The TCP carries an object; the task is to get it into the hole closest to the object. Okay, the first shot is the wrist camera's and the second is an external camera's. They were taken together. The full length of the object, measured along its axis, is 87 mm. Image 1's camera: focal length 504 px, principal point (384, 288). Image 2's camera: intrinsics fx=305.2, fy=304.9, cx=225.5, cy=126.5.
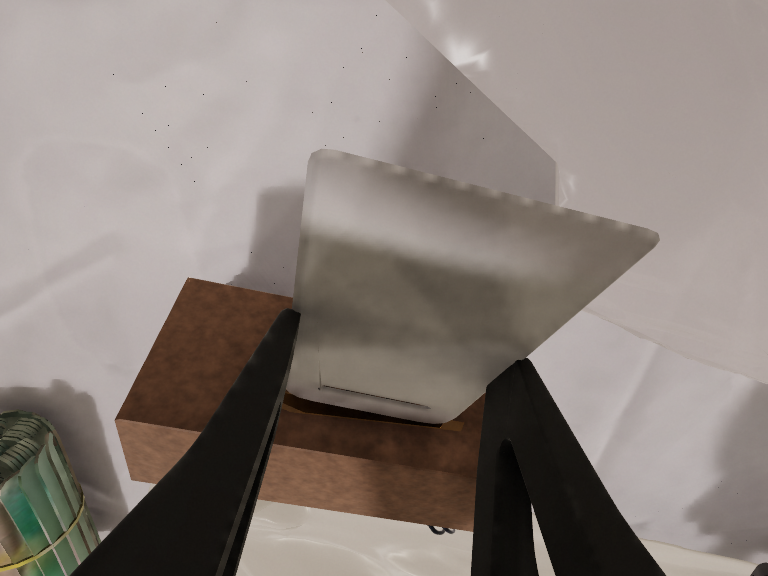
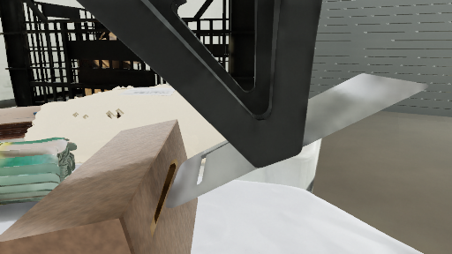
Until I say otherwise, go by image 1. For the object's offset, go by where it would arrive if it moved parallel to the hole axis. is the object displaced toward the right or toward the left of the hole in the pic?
toward the right
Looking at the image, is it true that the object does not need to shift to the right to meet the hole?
Yes
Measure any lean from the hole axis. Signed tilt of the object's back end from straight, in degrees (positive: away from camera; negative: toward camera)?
-15°
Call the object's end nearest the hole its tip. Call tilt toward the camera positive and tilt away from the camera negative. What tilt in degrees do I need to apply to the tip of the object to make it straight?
+15°
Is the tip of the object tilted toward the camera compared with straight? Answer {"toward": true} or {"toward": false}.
{"toward": false}
